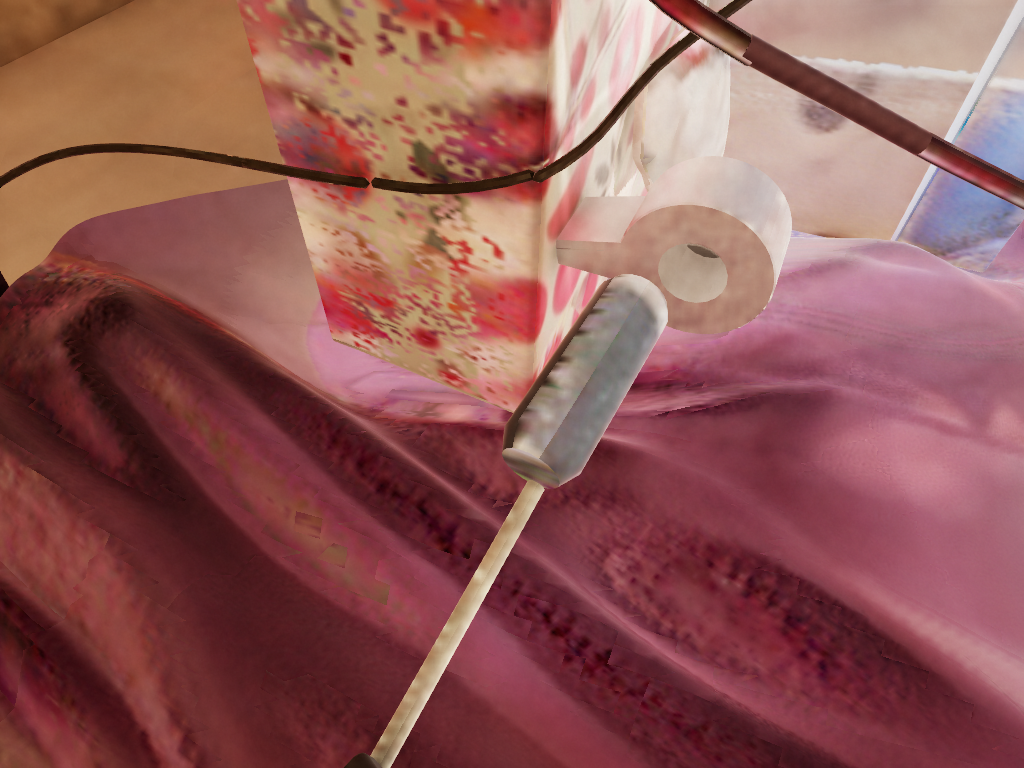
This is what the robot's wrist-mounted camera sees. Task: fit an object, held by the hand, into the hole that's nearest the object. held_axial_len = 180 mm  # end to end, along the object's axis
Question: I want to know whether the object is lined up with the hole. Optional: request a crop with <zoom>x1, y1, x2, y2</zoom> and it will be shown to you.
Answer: <zoom>480, 40, 960, 520</zoom>
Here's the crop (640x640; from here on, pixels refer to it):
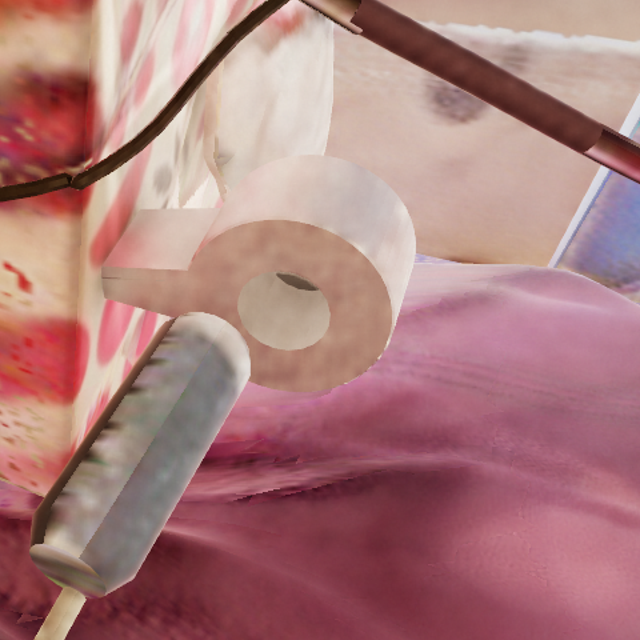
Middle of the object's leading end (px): (211, 341)
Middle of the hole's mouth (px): (282, 312)
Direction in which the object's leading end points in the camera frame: [0.49, -0.74, 0.46]
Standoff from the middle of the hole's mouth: 33.6 mm
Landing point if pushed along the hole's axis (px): (254, 255)
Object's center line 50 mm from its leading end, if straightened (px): (128, 507)
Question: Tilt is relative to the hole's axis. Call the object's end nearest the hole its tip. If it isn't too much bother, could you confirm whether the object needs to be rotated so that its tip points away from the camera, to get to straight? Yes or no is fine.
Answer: Yes
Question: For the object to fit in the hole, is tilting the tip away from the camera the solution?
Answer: Yes
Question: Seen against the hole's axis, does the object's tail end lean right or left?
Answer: Left
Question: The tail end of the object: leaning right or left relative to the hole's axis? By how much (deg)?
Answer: Left, 4 degrees
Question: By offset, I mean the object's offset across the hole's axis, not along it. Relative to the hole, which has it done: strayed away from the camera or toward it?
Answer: toward
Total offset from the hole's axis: 16.7 mm
